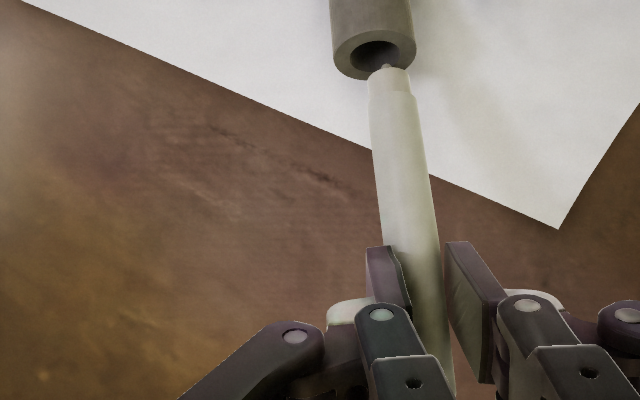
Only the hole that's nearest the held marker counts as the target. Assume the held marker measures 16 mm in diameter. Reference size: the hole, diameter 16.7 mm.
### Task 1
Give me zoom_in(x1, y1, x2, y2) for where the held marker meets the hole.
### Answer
zoom_in(290, 0, 530, 240)
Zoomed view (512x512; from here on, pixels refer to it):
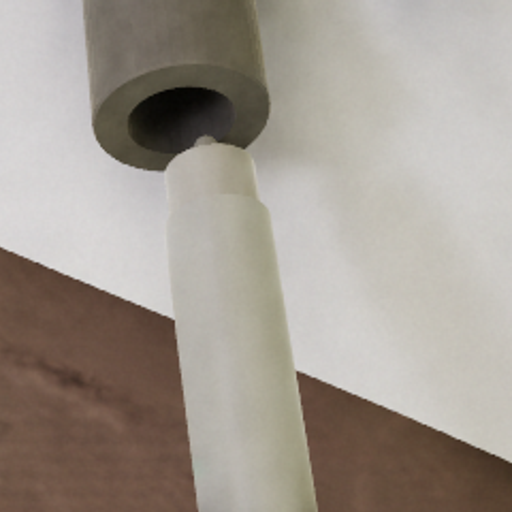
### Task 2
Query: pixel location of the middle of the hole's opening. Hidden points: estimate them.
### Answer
(181, 121)
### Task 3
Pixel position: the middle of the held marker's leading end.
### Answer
(204, 138)
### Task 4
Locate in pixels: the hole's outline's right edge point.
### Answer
(236, 113)
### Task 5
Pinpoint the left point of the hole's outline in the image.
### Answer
(127, 129)
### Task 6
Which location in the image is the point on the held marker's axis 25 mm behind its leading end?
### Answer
(223, 276)
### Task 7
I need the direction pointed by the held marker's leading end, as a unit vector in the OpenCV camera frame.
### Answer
[-0.06, -0.90, 0.43]
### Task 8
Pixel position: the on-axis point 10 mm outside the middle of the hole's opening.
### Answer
(187, 176)
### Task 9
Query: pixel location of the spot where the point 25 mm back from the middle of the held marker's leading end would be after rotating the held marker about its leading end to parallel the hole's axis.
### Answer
(221, 279)
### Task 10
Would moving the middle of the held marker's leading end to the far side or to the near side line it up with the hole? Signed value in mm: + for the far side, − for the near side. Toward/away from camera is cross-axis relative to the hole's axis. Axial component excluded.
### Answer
-3
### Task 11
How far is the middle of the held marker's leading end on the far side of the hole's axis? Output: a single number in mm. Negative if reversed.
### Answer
3
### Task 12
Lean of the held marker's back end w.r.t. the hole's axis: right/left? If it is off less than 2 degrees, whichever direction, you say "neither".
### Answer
neither
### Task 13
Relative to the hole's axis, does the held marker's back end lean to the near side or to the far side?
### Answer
near side
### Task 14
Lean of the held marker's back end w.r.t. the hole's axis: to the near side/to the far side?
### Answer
near side
